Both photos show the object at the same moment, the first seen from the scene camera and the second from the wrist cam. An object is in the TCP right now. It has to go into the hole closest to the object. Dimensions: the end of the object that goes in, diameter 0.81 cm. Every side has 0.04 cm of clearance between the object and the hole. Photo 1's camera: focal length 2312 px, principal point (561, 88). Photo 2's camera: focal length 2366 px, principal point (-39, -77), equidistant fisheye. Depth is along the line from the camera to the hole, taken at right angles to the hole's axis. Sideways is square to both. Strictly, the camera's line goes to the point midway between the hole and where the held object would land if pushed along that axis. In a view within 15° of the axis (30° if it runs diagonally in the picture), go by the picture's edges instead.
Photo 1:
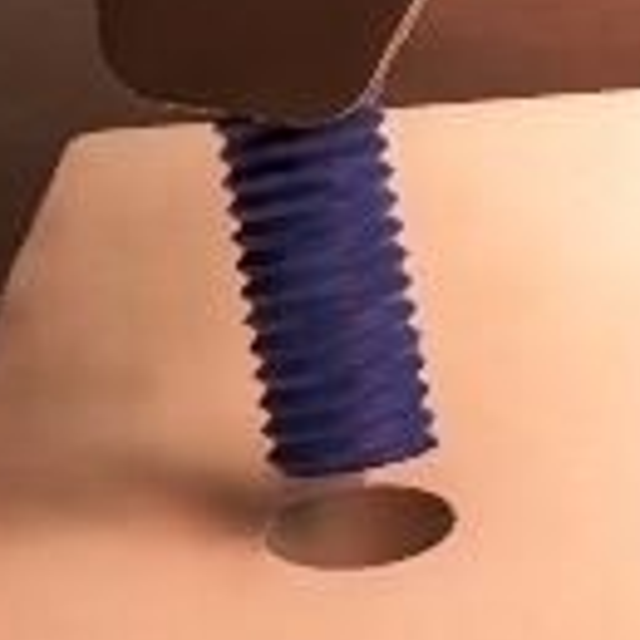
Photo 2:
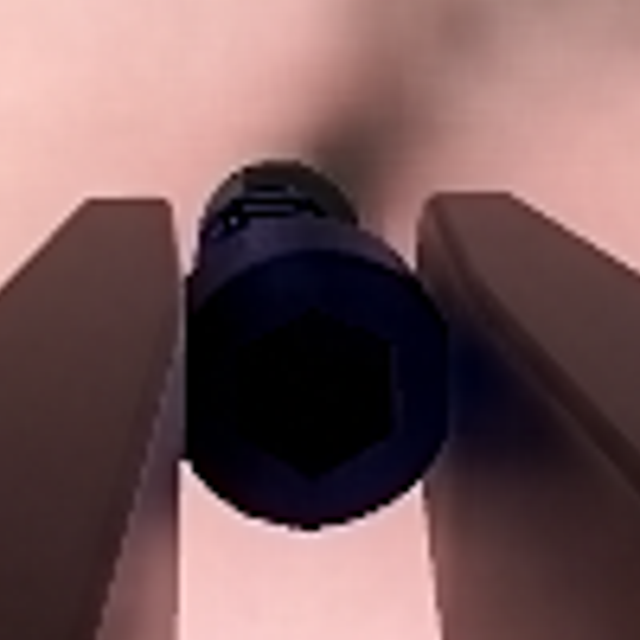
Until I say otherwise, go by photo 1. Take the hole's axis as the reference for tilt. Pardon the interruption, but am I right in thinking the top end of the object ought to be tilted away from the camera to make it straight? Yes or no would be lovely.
No

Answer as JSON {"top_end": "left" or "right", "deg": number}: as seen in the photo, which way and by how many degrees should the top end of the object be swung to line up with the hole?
{"top_end": "right", "deg": 4}

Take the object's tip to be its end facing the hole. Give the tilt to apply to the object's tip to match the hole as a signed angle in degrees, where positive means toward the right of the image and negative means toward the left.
-4°

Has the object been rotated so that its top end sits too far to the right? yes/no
no
